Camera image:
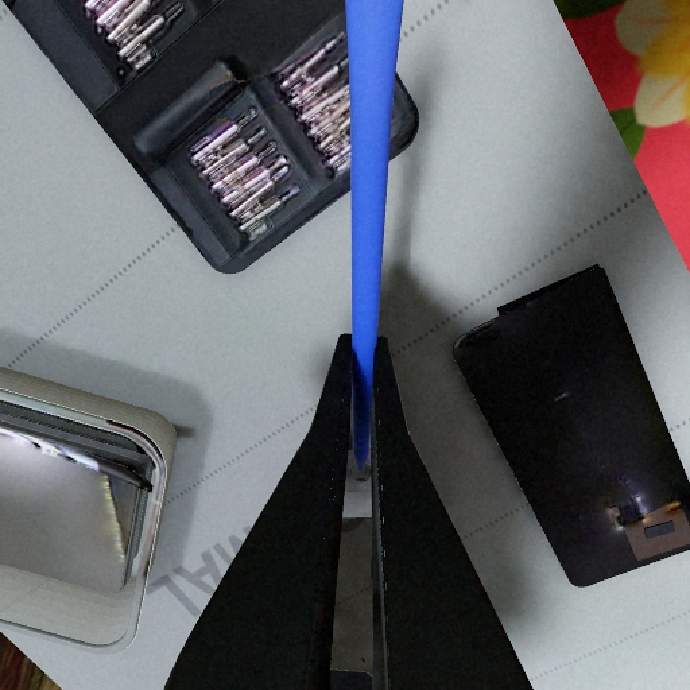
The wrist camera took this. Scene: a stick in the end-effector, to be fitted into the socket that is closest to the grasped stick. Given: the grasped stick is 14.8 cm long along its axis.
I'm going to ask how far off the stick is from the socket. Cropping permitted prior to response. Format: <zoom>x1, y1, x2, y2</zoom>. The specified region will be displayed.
<zoom>270, 380, 410, 520</zoom>
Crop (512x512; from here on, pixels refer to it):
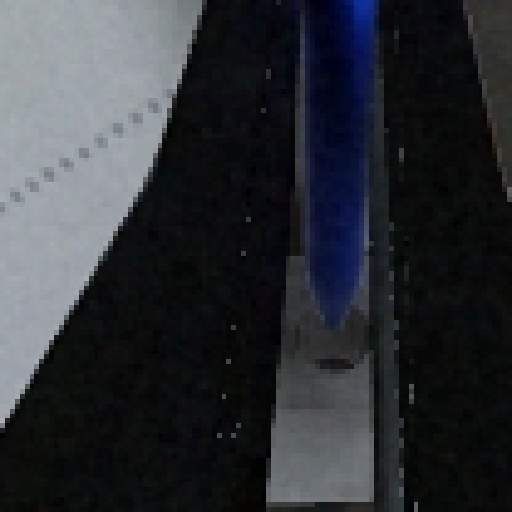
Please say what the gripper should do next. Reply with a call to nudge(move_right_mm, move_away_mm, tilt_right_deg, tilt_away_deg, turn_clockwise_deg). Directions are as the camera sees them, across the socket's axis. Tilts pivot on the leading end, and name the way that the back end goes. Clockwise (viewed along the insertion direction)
nudge(0.1, -0.2, 0, 0, 0)
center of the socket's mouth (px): (333, 335)
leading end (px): (333, 323)
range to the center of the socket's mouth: 16.4 cm
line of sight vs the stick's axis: 23.1°
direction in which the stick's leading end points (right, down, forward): [0.02, 0.65, 0.76]
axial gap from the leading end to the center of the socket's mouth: 2.6 mm
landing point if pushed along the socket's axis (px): (332, 333)
